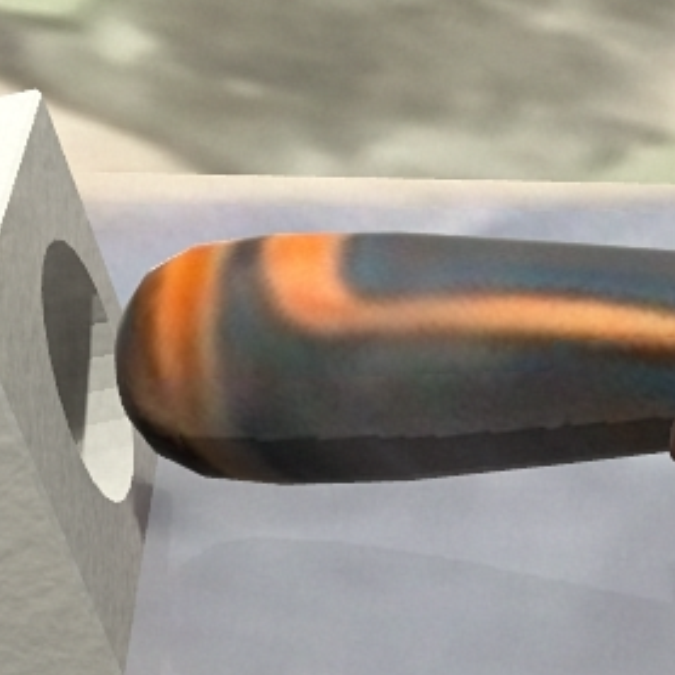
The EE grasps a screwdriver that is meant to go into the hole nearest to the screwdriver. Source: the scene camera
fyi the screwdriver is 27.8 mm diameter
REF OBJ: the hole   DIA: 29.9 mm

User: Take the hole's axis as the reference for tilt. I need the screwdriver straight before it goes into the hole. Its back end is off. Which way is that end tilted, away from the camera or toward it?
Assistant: Toward the camera.
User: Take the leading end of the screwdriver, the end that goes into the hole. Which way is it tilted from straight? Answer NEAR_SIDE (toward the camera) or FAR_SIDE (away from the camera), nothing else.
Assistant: FAR_SIDE
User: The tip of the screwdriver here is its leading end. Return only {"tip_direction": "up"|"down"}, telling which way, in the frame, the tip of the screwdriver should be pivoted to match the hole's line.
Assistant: {"tip_direction": "down"}
